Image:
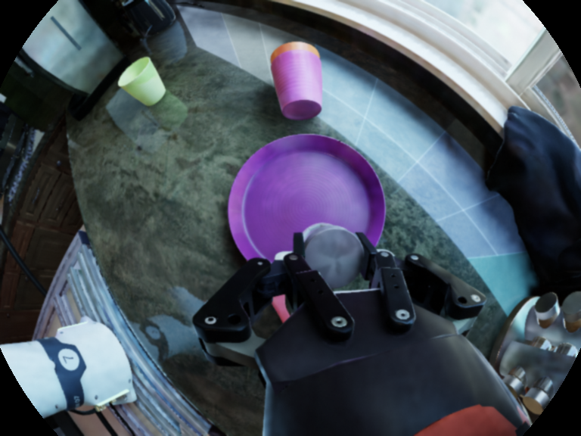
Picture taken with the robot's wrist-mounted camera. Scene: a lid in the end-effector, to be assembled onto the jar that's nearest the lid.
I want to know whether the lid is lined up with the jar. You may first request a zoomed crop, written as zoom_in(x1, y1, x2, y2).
zoom_in(280, 210, 390, 320)
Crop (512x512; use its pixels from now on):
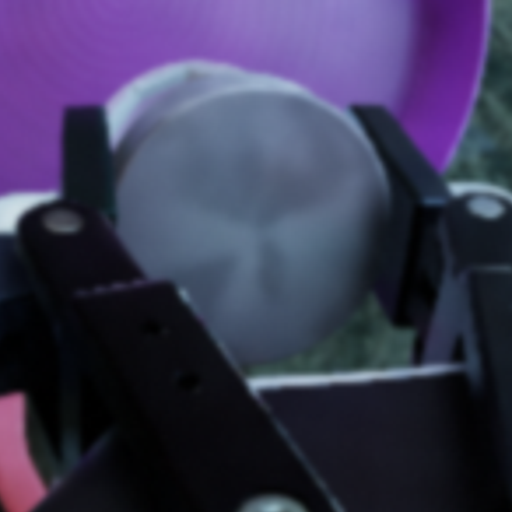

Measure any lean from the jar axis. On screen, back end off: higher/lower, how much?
Lower, 17°

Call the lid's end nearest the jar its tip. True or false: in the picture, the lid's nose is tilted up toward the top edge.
True

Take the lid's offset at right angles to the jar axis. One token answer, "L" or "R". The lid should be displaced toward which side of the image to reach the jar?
L

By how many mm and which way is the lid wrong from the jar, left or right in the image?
4.6 mm right

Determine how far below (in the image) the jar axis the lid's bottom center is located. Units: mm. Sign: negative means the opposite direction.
6.1

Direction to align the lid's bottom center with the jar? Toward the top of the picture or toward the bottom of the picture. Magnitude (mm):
up, 6.1 mm

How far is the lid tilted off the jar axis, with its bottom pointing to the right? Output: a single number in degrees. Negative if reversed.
-5

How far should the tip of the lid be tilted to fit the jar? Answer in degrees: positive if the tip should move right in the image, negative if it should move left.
+5°
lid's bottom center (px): (234, 206)
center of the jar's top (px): (202, 172)
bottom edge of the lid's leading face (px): (229, 332)
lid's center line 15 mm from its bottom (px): (253, 232)
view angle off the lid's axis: 18°
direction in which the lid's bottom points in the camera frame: [0.00, -0.09, 1.00]
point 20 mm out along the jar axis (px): (210, 161)
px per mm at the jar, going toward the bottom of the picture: 6.0

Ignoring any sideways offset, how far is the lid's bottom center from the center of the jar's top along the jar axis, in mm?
Unclear from nearly end-on: roughly 2 to 20 mm. A look from the side would help.
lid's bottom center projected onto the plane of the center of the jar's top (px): (230, 208)
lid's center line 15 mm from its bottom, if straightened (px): (244, 201)
